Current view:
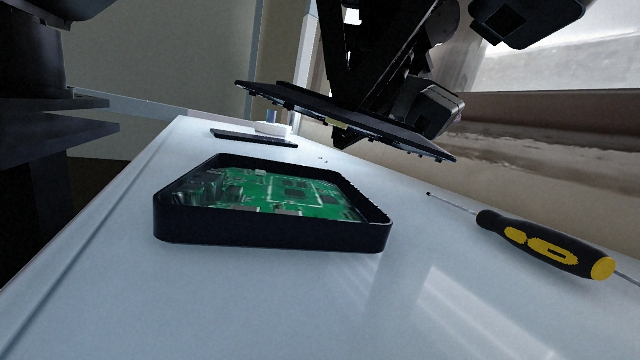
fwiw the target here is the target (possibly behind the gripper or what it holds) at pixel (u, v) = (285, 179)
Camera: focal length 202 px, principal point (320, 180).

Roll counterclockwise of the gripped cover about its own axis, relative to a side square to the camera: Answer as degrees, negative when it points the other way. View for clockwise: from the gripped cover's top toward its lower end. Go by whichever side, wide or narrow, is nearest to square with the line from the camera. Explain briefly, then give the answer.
Across its lower end, its midline runs from (273, 105) to (419, 158)
Square to the camera, that would run from (270, 104) to (417, 158)
So it's rolled about 4° clockwise
=> -4

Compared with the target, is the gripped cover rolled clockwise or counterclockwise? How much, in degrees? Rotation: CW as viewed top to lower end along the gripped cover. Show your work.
Across its lower end, its midline runs from (273, 105) to (419, 158)
Matched to the target, that would run from (265, 102) to (405, 154)
So it's rolled about 23° clockwise
=> Clockwise, 23 degrees

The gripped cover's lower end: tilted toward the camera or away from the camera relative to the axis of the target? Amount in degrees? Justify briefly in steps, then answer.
If it were straight, the gripped cover would be seen about 90° from end-on
It's seen about 91° from end-on
Its top leans 91 - 90 = 1° away from the camera, so its lower end points toward the camera
=> Toward, 1 degree

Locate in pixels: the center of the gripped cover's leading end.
(343, 131)

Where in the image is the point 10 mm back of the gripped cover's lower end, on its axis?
(348, 116)

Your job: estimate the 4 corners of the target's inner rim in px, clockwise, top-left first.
(146, 201), (220, 152), (336, 170), (397, 225)

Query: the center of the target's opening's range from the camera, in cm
14.0 cm

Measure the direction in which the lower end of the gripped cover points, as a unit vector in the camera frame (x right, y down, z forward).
[-0.33, 0.91, 0.24]

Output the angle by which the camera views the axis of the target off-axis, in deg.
74 degrees

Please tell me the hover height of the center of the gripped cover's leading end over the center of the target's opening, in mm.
39.2 mm

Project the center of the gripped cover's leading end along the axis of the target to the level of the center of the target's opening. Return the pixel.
(330, 185)

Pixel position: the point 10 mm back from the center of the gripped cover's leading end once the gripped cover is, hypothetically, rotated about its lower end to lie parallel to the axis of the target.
(347, 116)
